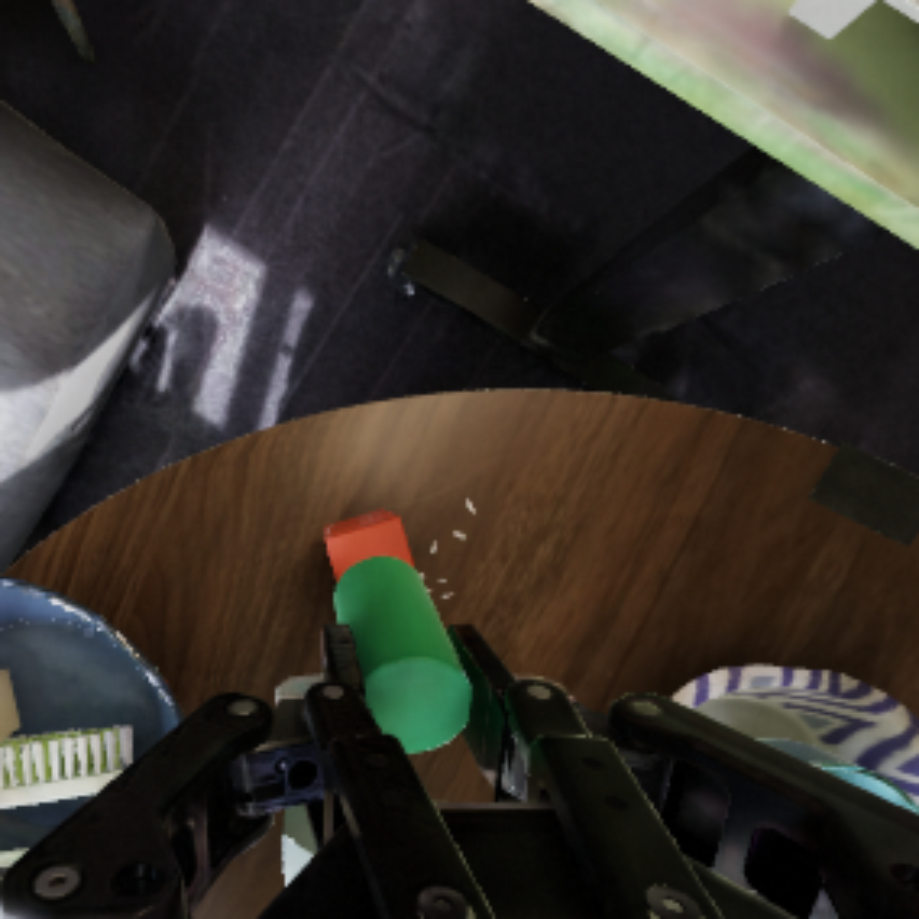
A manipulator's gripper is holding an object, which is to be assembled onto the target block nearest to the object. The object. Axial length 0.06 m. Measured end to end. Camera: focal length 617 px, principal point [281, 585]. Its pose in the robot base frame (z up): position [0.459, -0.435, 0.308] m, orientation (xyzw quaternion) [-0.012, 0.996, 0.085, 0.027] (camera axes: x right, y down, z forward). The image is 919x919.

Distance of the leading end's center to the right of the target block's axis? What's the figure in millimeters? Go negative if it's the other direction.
-0.5

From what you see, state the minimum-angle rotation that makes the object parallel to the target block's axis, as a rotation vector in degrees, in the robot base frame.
[17, 3, 0]

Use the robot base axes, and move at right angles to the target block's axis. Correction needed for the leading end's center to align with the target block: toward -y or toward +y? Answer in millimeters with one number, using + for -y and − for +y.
5.8

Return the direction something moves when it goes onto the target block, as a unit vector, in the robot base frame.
[0.00, 0.00, -1.00]

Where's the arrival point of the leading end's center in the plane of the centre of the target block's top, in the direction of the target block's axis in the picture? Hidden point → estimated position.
[371, 580]

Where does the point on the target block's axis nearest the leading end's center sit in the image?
[381, 577]

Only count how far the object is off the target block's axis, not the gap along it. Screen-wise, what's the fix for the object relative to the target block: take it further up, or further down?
Take it further up on the screen.

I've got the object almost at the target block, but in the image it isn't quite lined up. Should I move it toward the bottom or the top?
top

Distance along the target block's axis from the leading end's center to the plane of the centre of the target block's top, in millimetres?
Unclear from nearly end-on: roughly 11 to 35 mm. A look from the side would settle it.

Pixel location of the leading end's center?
[378, 595]

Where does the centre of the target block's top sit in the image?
[372, 565]

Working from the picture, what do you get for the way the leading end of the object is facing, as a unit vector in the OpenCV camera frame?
[0.00, -0.45, 0.89]

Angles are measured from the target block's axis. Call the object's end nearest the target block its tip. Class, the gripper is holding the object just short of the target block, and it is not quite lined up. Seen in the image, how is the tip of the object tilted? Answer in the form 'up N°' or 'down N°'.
up 17°

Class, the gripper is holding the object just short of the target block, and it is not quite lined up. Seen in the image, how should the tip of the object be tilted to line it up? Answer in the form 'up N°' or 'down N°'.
down 17°
